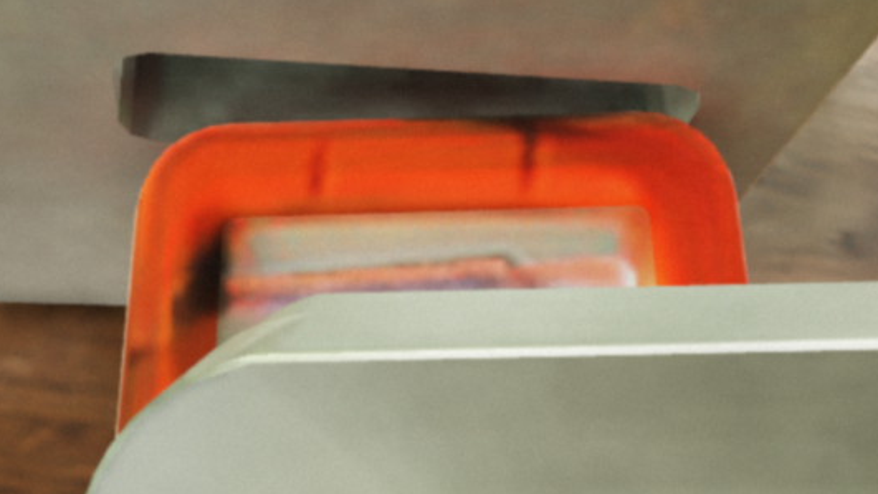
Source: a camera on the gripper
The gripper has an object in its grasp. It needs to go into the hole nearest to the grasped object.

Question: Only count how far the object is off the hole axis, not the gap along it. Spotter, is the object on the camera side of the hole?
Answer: No

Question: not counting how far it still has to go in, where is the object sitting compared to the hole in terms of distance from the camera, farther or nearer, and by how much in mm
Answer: farther, 3.3 mm

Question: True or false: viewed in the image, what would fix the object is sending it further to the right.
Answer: False

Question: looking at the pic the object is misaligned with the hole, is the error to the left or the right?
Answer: to the right

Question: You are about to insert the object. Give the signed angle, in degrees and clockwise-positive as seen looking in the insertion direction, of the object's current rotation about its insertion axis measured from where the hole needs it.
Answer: -11°
